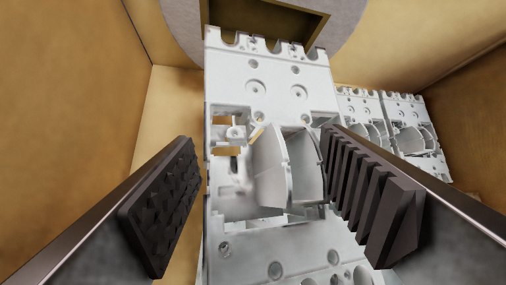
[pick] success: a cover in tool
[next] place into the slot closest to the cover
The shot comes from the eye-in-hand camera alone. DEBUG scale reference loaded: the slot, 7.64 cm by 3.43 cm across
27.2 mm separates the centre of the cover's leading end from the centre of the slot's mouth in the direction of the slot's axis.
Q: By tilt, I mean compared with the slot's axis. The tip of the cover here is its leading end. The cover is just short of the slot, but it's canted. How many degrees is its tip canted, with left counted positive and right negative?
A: +4.6°
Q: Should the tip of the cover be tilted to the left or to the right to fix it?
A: The tip should be tilted to the right.
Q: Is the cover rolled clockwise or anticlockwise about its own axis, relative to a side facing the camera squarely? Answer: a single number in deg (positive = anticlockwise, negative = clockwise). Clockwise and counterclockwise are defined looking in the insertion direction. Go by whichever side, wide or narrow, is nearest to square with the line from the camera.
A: -24.1
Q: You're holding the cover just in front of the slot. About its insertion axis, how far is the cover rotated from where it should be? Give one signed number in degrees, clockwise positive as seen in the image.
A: +2.9°
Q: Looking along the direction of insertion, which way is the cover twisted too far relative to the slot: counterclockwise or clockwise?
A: clockwise
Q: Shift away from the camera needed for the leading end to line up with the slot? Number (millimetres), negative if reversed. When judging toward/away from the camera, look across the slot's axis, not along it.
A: -1
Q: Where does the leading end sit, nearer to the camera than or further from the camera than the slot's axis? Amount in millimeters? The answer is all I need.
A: Further, 1 mm
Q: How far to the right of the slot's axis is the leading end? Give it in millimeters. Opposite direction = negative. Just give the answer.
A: 0
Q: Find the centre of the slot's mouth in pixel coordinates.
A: (261, 28)
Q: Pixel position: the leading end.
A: (262, 58)
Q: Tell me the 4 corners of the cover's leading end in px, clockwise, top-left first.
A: (204, 24), (325, 47), (298, 80), (204, 69)
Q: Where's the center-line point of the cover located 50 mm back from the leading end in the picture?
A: (270, 127)
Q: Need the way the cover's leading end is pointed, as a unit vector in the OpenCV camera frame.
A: [-0.08, -0.95, 0.30]
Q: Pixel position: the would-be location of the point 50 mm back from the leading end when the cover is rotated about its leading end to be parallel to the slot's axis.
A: (263, 127)
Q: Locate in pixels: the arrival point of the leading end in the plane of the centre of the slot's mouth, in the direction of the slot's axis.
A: (261, 29)
